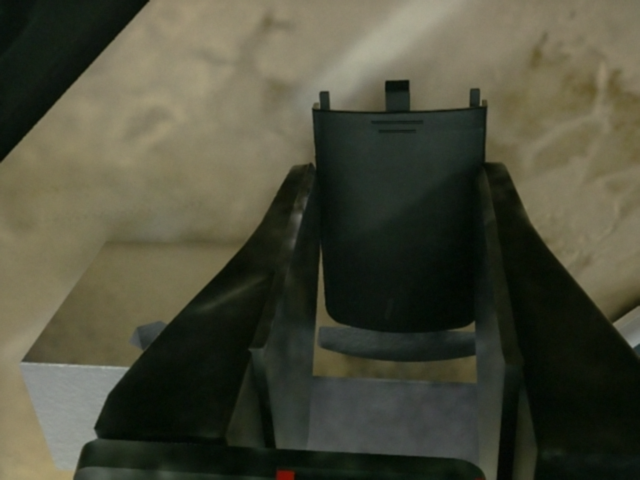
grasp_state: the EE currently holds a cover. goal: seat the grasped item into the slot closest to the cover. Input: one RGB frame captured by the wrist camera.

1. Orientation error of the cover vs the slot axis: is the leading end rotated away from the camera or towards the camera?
Towards

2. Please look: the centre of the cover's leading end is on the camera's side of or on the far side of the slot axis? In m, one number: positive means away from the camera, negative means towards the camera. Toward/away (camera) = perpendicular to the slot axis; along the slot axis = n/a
+0.0015

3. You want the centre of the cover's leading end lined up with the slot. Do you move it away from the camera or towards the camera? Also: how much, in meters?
0.0015 m towards

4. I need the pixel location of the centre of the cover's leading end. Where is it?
x=401, y=326

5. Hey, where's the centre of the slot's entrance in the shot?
x=400, y=345

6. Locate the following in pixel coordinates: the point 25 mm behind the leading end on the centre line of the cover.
x=400, y=236

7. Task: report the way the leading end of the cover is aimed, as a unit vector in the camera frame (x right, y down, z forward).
[0.06, 0.90, 0.44]

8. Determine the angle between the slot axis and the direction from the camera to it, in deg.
50

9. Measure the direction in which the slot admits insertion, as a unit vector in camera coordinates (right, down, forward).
[0.07, 0.85, 0.53]

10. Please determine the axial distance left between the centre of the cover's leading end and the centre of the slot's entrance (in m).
0.0046

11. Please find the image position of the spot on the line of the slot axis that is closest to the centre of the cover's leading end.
x=399, y=330

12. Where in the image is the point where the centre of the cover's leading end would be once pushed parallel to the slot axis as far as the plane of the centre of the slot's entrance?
x=401, y=341
